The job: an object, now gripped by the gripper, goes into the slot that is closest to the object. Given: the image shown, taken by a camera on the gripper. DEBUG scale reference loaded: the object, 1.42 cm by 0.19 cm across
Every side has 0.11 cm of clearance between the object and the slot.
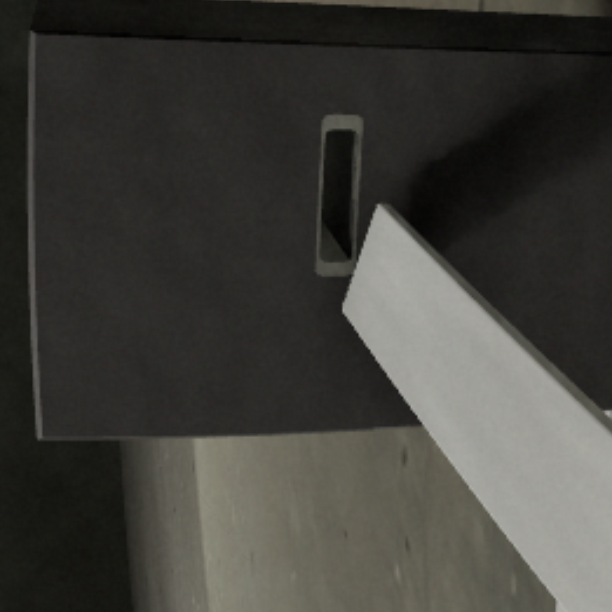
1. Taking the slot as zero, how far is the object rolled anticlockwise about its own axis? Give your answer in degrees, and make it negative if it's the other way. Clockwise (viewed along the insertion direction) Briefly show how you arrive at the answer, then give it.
Across its leading end, its midline runs from (348, 313) to (385, 203)
Matched to the slot, that would run from (364, 314) to (369, 201)
So it's rolled about 16° clockwise
Answer: -16

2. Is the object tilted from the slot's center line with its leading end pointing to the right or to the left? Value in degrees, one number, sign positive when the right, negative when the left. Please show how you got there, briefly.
Leading end at (366, 258)
50 mm back along its center line: (528, 448)
If it were straight, that would be at (511, 449)
The difference has a component of 17.6 px to the right
At about 11.58 px/mm, that's 17.6 / 11.58 = 1.5 mm
Its tail end leans asin(1.5 / 50) = 2° that way, so its leading end points to the left
Answer: -2

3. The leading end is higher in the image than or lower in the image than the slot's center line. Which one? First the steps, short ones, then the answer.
Leading end at (366, 258), slot at (338, 196)
Gap along the axis ≈ 2.2 mm
Pushed straight in, it lands at (362, 253)
Its miss has a component of 58.6 px toward the bottom of the picture
Scale that way ≈ 7.98 px/mm
Offset = 58.6 / 7.98 = 7.3 mm
Answer: lower
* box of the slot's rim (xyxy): [319, 129, 359, 262]
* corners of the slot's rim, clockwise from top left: (325, 129), (359, 129), (351, 262), (319, 262)
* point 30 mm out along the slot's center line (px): (404, 282)
